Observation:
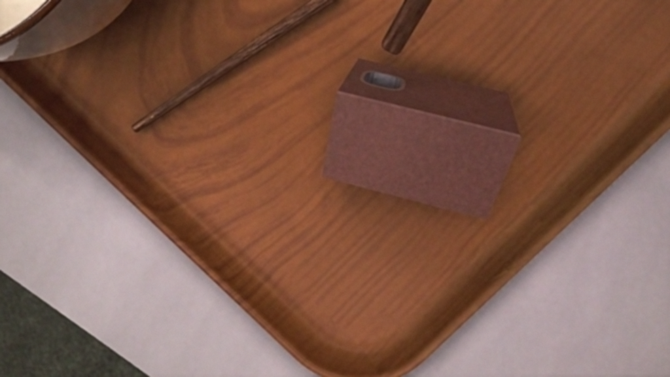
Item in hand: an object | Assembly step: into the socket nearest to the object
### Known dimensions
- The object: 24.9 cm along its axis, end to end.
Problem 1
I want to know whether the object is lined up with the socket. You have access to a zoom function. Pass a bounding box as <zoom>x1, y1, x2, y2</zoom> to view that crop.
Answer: <zoom>300, 0, 470, 170</zoom>
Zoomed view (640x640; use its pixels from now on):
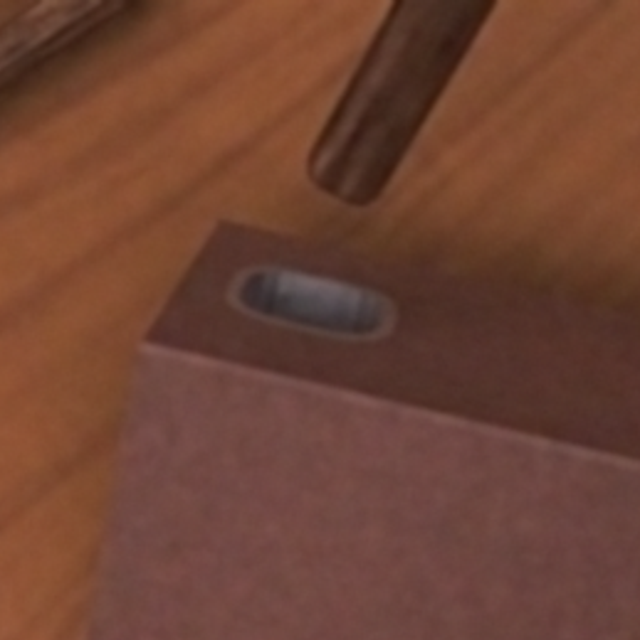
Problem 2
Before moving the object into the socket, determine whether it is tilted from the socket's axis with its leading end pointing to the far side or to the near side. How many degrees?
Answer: 15° to the far side
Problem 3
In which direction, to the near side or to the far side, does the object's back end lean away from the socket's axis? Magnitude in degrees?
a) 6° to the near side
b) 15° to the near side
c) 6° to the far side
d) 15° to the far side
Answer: b
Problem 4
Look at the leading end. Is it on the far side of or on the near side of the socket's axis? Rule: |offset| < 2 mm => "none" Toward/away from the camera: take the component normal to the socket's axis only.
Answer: near side
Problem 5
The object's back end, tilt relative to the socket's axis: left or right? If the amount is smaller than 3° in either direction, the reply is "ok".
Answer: right
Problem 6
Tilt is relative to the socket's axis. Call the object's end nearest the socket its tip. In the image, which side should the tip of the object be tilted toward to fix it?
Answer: Right
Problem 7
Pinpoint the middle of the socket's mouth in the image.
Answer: [312, 301]
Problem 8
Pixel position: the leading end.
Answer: [340, 180]
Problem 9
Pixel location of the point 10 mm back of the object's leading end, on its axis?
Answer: [407, 65]
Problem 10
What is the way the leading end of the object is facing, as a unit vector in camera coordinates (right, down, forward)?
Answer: [-0.37, 0.58, 0.72]
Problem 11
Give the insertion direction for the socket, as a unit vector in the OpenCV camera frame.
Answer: [-0.16, 0.82, 0.54]
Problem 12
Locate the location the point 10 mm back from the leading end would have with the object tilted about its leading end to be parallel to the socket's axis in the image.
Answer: [373, 39]
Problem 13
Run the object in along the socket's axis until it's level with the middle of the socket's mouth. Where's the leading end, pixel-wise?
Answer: [308, 320]
